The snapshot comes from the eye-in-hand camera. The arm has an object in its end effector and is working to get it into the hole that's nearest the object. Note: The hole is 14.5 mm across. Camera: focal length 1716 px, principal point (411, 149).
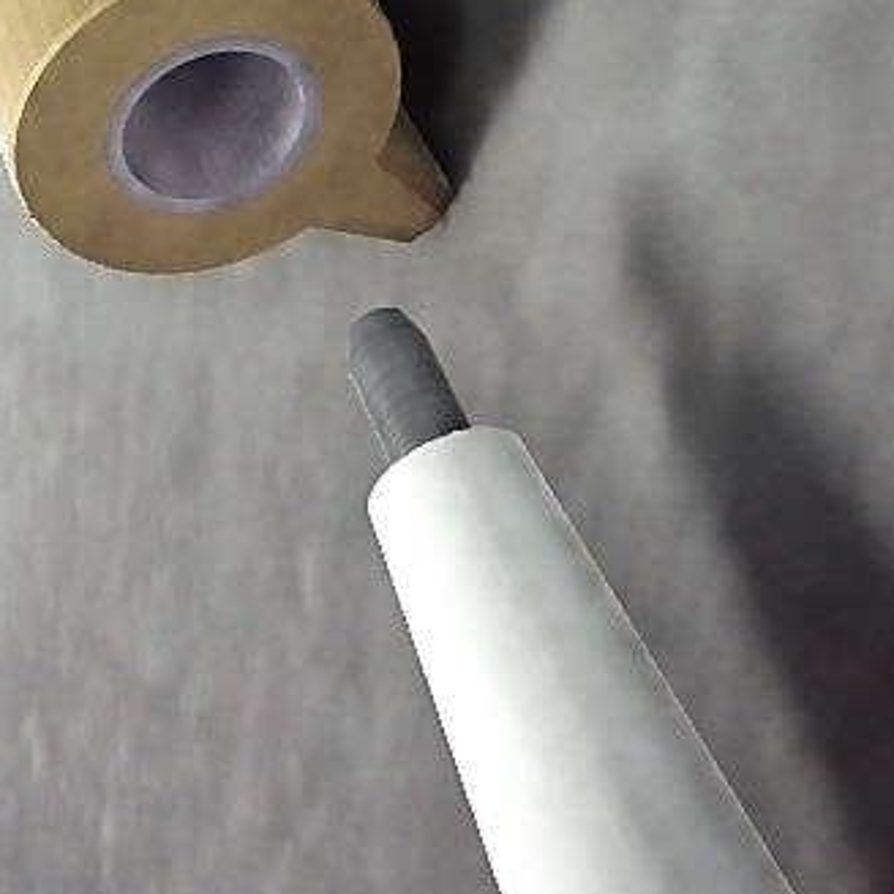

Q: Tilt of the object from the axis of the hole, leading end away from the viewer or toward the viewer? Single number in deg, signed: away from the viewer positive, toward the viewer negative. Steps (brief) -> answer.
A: If it were straight, the object would be seen about 52° from end-on
It's seen about 58° from end-on
Its tail end leans 58 - 52 = 6° away from the viewer, so its leading end points toward the viewer
So: -6
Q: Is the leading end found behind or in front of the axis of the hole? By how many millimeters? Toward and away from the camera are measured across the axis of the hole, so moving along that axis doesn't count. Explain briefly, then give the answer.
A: Leading end at (374, 325), hole at (215, 127)
Gap along the axis ≈ 20.2 mm
Pushed straight in, it lands at (281, 143)
Its miss has a component of 43.4 px away from the viewer
Scale that way ≈ 9.24 px/mm
Offset = 43.4 / 9.24 = 4.7 mm
So: Behind, 4.7 mm
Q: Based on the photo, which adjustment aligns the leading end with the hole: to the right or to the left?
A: Left
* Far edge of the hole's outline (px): (245, 186)
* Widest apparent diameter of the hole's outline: 191 px
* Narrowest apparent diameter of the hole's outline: 137 px
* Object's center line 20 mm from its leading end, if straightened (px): (489, 549)
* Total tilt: 6°
